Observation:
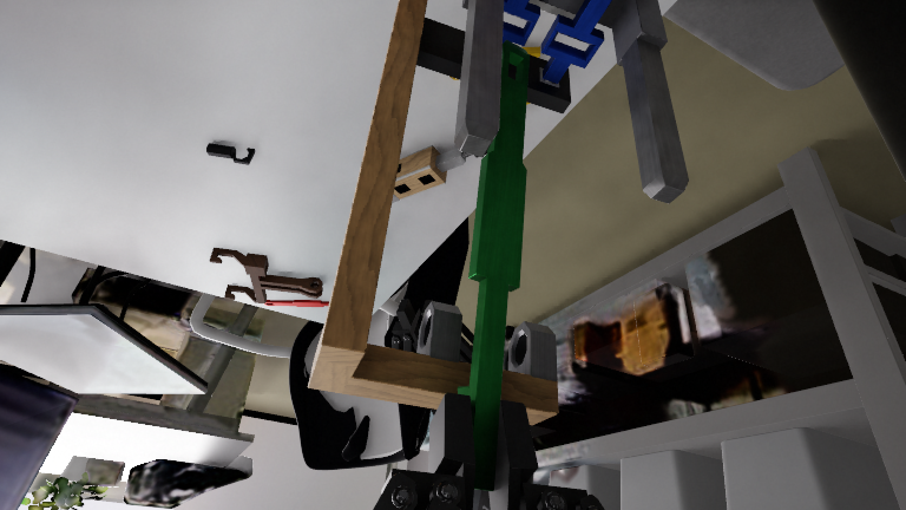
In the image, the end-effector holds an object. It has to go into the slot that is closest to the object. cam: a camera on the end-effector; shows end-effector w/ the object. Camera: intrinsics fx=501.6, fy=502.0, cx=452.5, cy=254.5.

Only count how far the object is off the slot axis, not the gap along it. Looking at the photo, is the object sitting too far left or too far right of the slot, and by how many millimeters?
Too far right, 3 mm
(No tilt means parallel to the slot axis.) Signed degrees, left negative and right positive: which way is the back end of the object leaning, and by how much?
-3°
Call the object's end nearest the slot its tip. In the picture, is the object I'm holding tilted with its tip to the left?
No
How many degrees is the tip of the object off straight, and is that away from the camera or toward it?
6°, toward the camera
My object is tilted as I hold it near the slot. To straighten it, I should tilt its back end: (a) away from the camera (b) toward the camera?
b
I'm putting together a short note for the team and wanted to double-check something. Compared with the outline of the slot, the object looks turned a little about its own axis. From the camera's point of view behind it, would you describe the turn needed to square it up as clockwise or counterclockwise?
Counterclockwise
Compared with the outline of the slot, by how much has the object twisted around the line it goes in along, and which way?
Clockwise, 10°.
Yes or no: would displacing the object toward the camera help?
No
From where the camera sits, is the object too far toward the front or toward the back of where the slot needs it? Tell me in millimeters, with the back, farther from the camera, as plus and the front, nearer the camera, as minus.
-2 mm
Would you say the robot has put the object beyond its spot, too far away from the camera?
No
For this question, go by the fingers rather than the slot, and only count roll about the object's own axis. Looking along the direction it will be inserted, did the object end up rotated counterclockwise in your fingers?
No
